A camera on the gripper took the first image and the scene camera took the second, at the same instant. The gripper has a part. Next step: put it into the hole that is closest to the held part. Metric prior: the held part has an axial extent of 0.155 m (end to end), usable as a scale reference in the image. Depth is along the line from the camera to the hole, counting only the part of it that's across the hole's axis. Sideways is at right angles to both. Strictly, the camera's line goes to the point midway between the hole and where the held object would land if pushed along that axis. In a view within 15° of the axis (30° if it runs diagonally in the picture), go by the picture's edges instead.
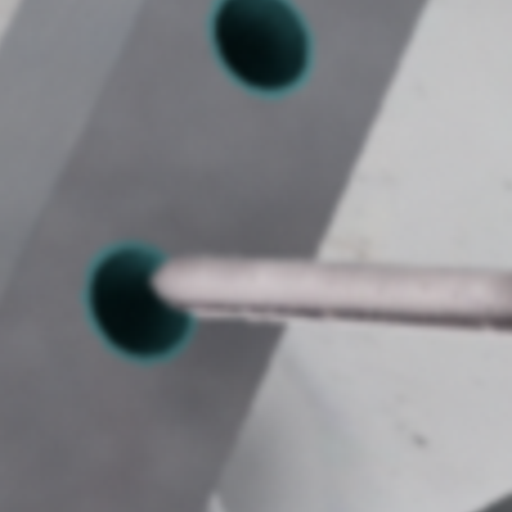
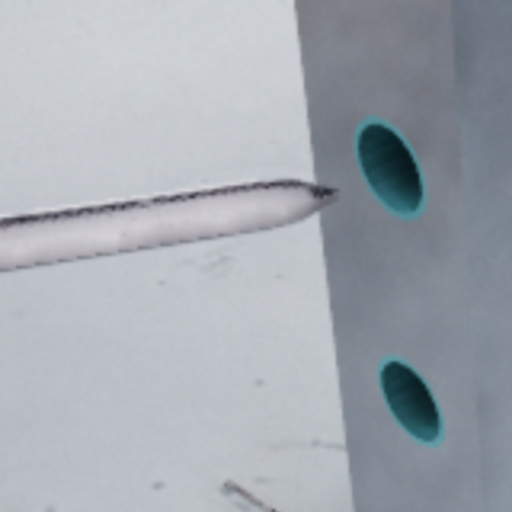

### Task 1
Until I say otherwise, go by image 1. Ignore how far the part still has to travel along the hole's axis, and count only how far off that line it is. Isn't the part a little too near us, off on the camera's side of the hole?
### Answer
Yes

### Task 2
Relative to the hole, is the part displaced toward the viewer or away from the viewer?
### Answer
Toward the viewer

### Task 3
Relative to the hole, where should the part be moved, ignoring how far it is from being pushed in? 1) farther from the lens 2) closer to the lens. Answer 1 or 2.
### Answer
1

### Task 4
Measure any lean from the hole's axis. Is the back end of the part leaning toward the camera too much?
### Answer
Yes

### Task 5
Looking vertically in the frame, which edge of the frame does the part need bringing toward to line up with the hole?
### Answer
The bottom edge

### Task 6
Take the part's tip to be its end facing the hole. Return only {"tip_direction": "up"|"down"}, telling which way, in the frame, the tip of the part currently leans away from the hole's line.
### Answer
{"tip_direction": "up"}

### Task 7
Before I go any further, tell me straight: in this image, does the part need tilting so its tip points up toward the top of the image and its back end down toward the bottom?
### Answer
No
